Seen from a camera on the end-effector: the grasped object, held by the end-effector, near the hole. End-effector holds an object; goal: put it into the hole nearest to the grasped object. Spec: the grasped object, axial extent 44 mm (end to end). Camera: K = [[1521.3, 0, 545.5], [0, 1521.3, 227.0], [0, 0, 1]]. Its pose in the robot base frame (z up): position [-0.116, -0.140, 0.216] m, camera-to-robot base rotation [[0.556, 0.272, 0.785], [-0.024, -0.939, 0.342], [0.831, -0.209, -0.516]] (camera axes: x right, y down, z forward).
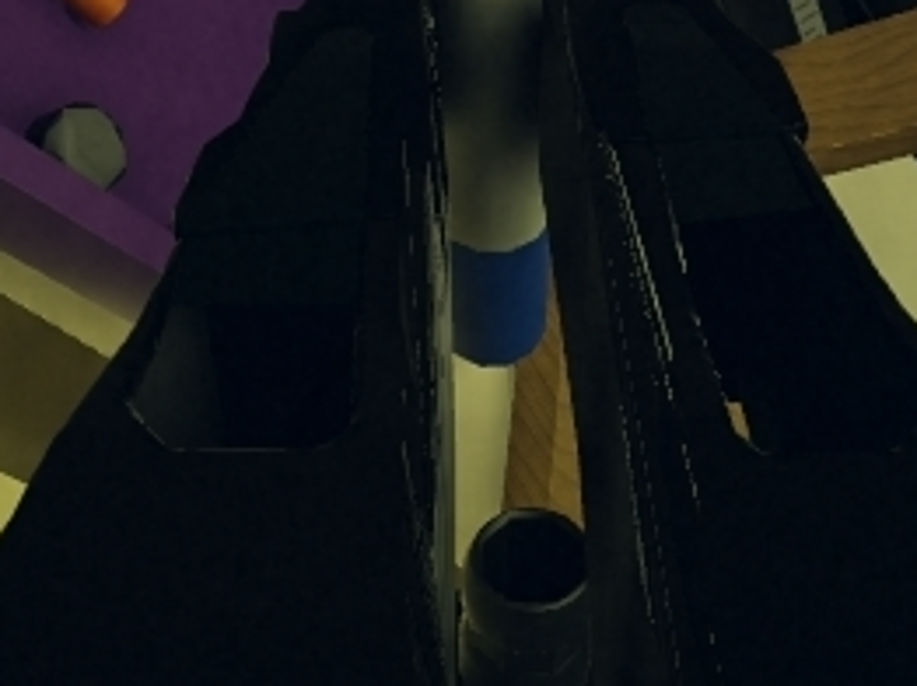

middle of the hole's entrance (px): [532, 556]
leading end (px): [492, 327]
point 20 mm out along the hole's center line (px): [540, 426]
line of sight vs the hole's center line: 35°
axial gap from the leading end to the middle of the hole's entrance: 34.9 mm
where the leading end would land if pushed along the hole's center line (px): [485, 573]
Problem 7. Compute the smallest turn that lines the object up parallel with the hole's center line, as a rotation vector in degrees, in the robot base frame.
[-6, 1, -9]
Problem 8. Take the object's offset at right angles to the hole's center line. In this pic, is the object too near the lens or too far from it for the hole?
Too near
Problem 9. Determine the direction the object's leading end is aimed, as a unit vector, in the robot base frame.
[0.78, -0.28, -0.56]
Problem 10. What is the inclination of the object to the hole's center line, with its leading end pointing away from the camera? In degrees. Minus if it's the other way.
11
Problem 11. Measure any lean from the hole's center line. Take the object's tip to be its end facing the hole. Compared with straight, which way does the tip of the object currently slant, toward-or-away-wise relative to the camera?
Away from the camera
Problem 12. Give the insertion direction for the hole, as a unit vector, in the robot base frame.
[0.71, -0.46, -0.54]
